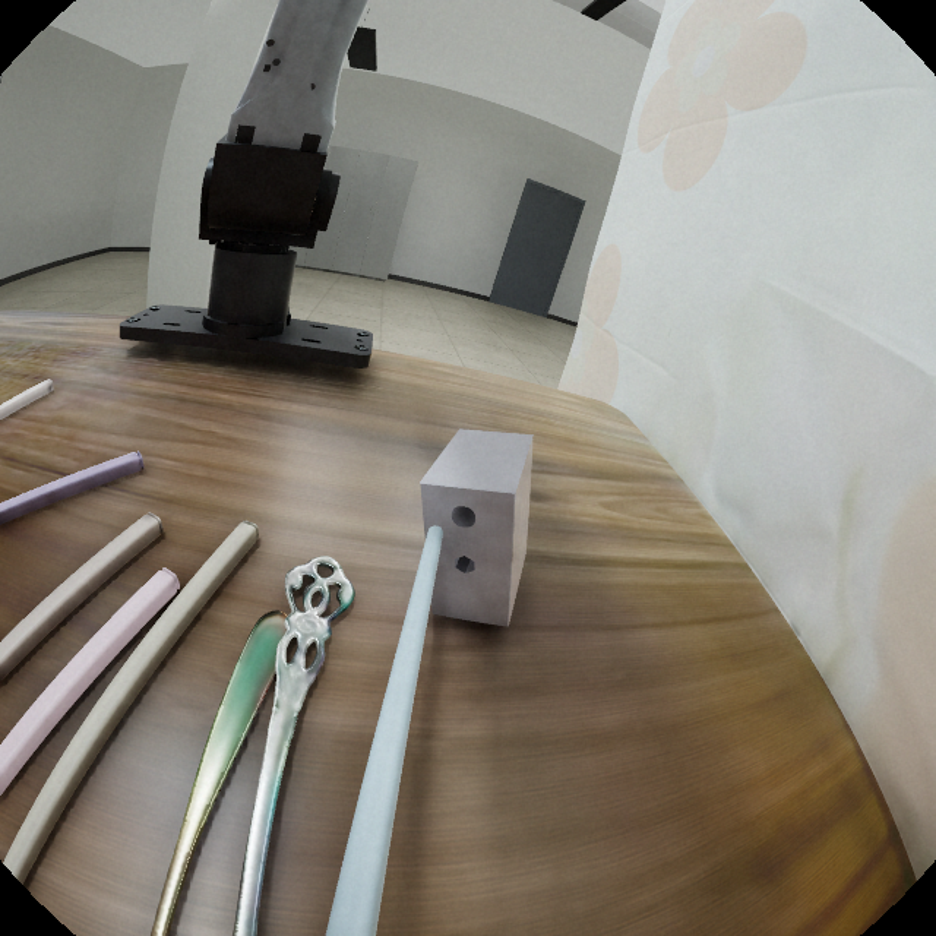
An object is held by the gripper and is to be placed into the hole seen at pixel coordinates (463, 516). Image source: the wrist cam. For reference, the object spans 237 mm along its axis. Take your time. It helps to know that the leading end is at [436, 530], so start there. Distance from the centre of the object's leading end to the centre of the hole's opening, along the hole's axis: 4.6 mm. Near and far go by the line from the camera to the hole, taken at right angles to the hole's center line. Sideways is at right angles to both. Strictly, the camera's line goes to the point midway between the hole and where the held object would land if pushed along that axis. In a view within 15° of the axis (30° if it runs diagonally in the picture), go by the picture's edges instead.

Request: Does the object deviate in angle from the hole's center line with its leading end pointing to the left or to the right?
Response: Left

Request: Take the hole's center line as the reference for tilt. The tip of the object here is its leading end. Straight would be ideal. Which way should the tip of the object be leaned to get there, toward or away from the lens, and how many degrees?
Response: Toward the lens, 6°

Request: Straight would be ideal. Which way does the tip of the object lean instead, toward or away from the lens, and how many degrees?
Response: Away from the lens, 6°

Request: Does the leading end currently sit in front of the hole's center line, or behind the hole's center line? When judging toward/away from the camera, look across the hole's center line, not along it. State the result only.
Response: Behind

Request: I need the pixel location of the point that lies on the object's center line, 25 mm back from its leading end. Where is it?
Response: [423, 588]

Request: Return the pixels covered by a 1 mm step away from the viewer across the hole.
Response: 2.8

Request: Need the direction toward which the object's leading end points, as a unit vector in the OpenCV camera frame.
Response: [0.06, -0.42, 0.91]

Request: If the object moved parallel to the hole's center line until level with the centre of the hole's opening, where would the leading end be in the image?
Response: [441, 521]

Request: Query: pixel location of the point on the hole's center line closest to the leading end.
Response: [459, 525]

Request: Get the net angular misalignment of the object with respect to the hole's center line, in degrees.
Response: 11
